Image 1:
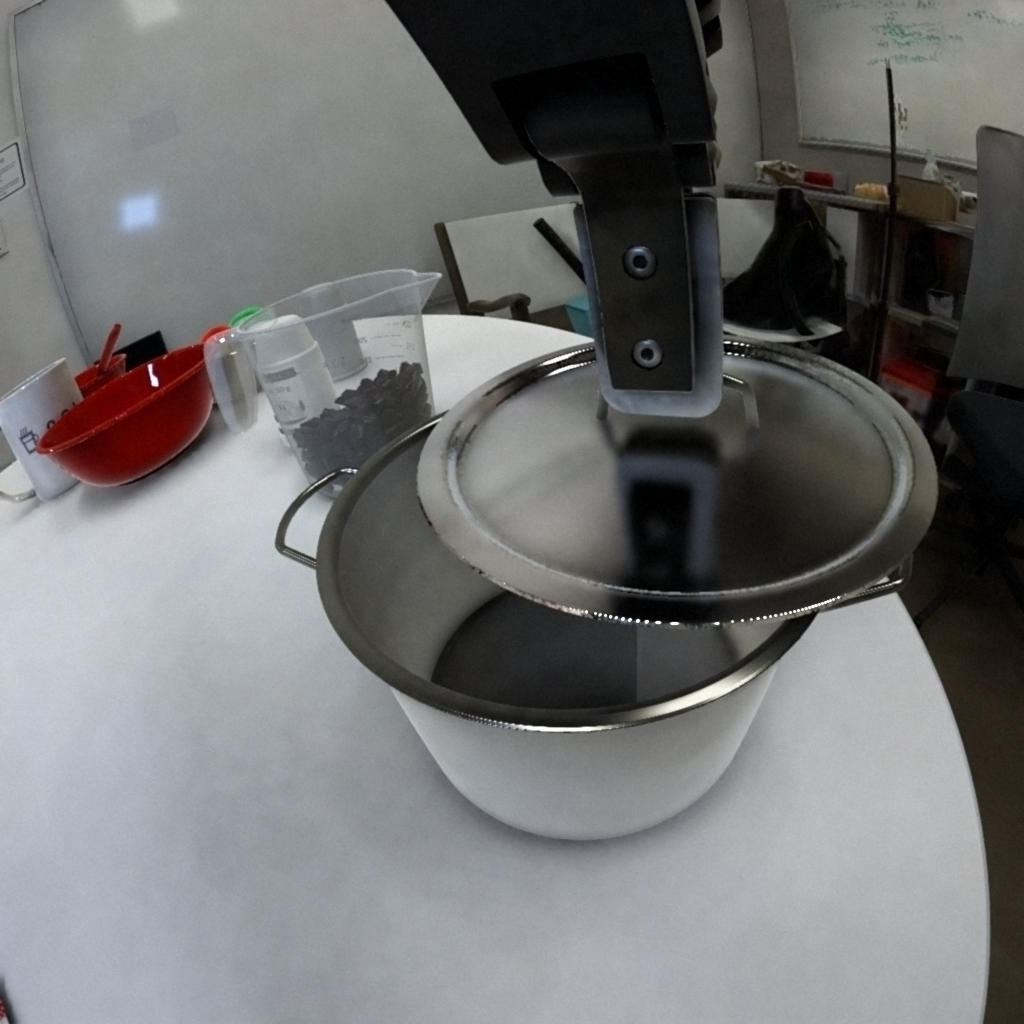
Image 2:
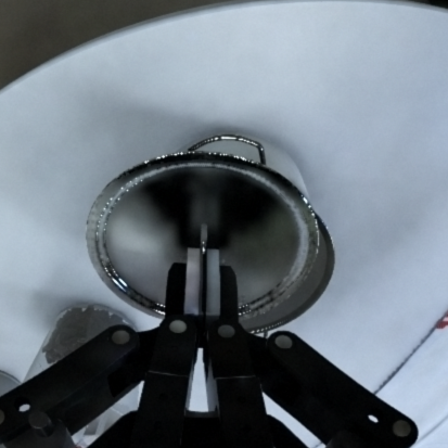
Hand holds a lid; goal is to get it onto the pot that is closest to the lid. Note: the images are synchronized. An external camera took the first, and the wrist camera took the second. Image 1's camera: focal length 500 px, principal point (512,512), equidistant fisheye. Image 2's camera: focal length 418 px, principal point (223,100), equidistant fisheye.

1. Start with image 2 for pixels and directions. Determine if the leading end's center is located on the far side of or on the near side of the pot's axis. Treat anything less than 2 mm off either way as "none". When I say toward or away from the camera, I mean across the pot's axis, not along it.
Near side
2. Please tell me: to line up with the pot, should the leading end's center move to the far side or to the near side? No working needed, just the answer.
Far side
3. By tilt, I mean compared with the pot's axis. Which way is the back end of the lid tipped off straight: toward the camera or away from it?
The back end is tipped away from the camera.
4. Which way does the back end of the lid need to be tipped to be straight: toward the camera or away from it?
The back end needs to be tipped toward the camera.
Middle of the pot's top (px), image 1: (571,485)
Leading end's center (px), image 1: (676,431)
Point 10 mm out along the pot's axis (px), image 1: (567,437)
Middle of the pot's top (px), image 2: (233,273)
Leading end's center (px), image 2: (201,249)
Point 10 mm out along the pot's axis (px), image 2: (234,287)
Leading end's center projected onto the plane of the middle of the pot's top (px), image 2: (202,242)
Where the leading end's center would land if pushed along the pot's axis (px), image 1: (675,451)
